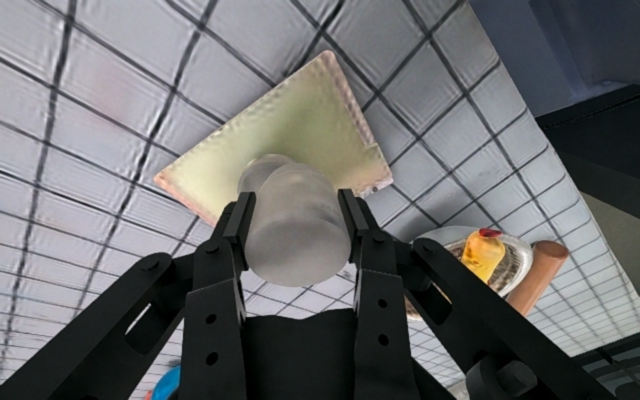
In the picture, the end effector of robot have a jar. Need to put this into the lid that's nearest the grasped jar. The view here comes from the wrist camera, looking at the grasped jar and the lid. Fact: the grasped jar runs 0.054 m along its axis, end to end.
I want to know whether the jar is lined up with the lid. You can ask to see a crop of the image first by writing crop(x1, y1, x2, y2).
crop(220, 130, 400, 310)
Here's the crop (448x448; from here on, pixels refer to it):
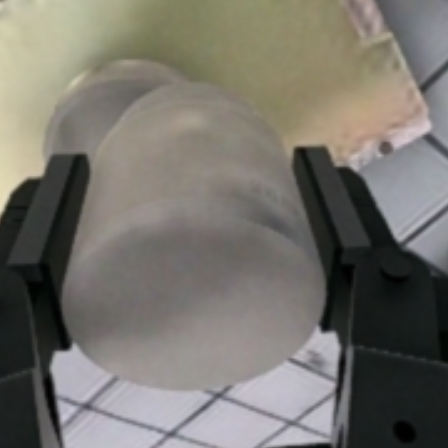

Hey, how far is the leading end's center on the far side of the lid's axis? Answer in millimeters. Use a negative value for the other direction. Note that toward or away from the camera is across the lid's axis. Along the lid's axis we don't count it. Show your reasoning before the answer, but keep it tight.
Leading end at (192, 155), lid at (135, 160)
Gap along the axis ≈ 2.3 mm
Pushed straight in, it lands at (192, 151)
Its miss has a component of 12.4 px closer to the camera
Scale that way ≈ 3.18 px/mm
Offset = 12.4 / 3.18 = 3.9 mm
Final answer: -3.9

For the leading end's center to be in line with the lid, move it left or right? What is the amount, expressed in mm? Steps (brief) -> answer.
Leading end at (192, 155), lid at (135, 160)
Gap along the axis ≈ 2.3 mm
Pushed straight in, it lands at (192, 151)
Its miss has a component of 56.4 px right
Scale that way ≈ 3.82 px/mm
Offset = 56.4 / 3.82 = 14.8 mm
Final answer: 14.8 mm left

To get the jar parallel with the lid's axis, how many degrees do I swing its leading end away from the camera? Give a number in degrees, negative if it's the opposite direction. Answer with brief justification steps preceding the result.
Leading end at (192, 155)
50 mm back along its center line: (197, 301)
If it were straight, that would be at (198, 301)
The difference has a component of 0.4 px closer to the camera
At about 3.77 px/mm, that's 0.4 / 3.77 = 0.1 mm
Its back end leans asin(0.1 / 50) = 0° that way
Final answer: 0
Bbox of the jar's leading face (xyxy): [111, 82, 271, 217]
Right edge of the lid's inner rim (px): (215, 164)
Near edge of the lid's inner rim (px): (136, 86)
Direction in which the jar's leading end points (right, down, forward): [-0.10, -0.56, 0.82]
